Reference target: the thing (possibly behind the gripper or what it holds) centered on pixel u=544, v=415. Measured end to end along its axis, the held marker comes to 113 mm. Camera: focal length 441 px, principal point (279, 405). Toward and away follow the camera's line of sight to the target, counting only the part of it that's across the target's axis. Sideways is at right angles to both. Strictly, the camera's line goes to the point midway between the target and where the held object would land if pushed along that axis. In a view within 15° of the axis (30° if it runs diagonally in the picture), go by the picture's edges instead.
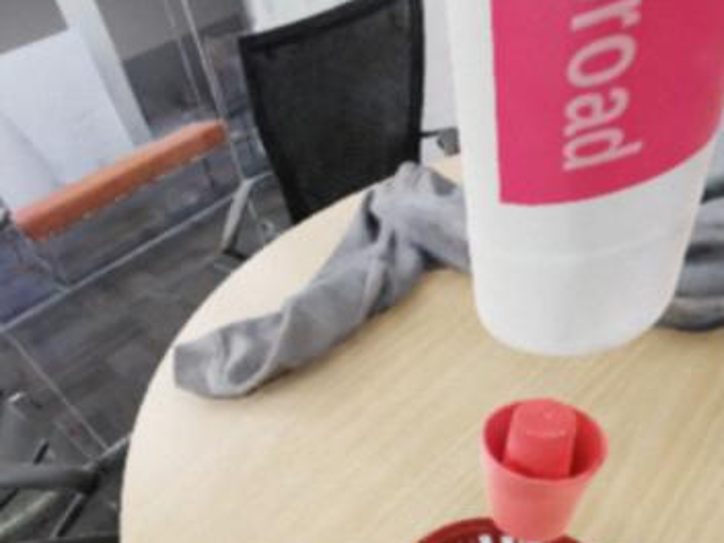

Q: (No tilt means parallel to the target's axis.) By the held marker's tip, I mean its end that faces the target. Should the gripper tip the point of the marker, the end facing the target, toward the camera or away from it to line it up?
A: Toward the camera
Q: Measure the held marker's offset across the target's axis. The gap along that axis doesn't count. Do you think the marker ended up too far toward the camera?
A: Yes
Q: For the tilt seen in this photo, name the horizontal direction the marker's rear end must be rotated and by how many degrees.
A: Right, 4°
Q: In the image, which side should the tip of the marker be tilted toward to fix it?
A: Left
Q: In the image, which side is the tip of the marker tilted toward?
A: Right
